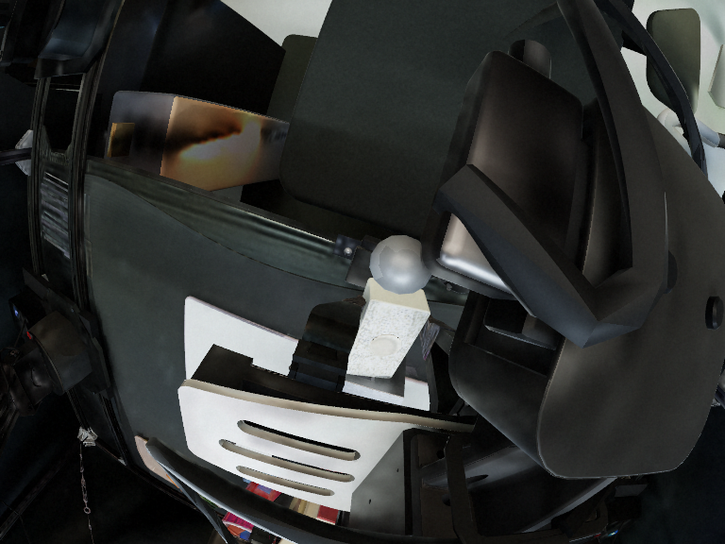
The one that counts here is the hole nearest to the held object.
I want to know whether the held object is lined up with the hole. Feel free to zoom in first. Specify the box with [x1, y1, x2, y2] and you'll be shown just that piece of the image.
[270, 220, 480, 430]
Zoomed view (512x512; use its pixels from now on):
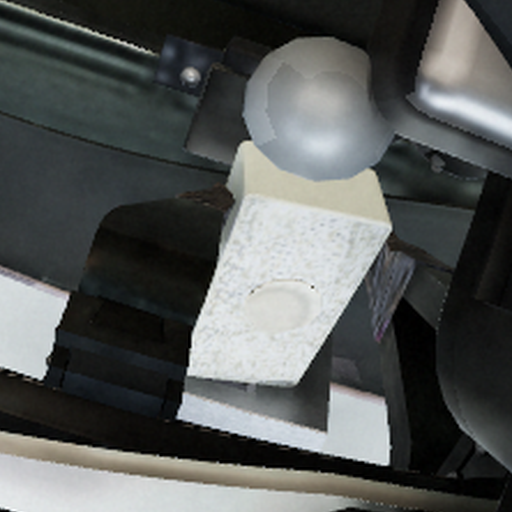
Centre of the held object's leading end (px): (235, 353)
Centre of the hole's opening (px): (196, 348)
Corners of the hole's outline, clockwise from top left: (144, 307), (263, 343), (254, 393), (123, 353)
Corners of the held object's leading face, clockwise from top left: (179, 318), (287, 333), (294, 389), (178, 375)
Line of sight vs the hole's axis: 52.2 deg
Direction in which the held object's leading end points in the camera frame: [-0.26, 0.80, 0.55]
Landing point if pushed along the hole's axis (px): (232, 363)
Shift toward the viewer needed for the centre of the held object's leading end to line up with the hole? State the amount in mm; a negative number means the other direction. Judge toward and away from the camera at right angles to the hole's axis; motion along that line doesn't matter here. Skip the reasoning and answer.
-1.5
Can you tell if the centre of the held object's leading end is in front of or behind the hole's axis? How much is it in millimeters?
1.5 mm in front
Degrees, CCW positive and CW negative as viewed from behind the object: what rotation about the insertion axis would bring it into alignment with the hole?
-14.2°
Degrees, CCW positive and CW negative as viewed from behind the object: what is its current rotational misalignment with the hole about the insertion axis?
14.2°
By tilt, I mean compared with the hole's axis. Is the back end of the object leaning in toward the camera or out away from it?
toward
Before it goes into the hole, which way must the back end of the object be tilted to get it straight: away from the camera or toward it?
The back end must be tilted 11.9° away from the camera.
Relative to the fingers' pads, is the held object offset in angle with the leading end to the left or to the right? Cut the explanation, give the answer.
Right
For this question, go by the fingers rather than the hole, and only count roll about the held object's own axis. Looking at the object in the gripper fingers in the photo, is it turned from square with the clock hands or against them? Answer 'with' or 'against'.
against
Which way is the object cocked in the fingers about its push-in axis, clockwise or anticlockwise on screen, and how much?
anticlockwise, 8.8°
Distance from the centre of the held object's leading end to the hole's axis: 11.8 mm
